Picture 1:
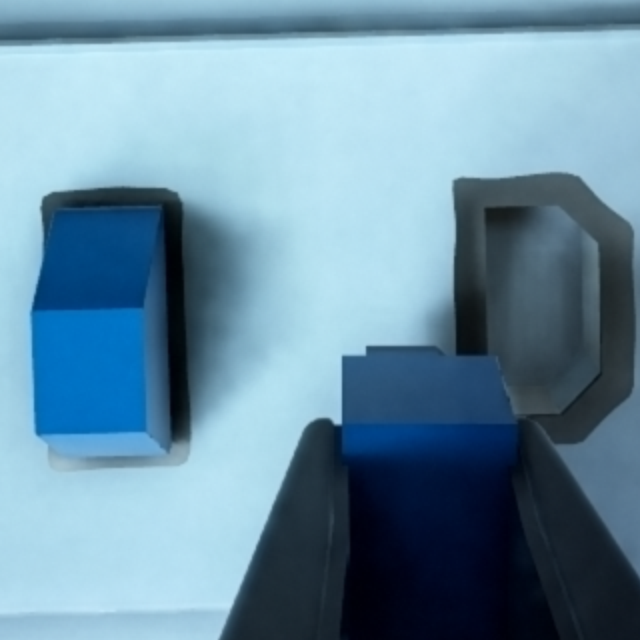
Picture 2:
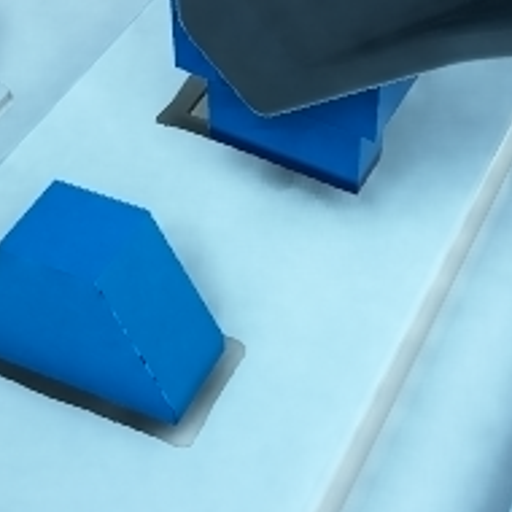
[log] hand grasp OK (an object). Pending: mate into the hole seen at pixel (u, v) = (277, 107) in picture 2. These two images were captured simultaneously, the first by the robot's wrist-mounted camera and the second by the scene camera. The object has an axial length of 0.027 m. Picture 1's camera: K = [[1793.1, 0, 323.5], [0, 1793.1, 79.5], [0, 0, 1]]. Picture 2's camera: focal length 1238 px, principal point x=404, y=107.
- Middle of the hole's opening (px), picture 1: x=543, y=311
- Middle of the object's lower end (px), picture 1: x=413, y=443
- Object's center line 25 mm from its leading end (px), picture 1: x=427, y=564
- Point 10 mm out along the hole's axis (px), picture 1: x=559, y=335
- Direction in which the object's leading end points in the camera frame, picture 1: [0.01, -0.13, 0.99]
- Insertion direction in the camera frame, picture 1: [0.00, -0.06, 1.00]
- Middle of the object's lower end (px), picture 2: x=299, y=141
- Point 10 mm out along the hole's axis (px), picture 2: x=272, y=40
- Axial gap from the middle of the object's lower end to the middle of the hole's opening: 8.5 mm
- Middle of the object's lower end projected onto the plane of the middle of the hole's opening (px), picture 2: x=302, y=199
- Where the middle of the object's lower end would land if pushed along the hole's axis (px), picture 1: x=408, y=417
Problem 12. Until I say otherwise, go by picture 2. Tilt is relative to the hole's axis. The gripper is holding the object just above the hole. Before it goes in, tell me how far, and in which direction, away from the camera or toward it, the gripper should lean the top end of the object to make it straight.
3 degrees, away from the camera
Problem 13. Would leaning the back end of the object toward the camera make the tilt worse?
Yes
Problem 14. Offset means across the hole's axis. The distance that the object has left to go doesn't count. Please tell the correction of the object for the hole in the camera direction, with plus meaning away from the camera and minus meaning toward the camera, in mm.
+14.8 mm
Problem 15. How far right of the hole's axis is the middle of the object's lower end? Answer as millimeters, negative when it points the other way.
2.1
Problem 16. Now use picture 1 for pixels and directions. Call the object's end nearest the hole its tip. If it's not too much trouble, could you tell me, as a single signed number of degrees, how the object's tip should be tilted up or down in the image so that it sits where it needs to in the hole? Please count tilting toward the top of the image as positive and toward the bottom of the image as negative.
-4°
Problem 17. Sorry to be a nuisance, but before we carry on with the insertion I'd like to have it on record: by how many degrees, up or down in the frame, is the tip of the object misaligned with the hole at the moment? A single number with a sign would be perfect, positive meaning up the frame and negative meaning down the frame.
+4°
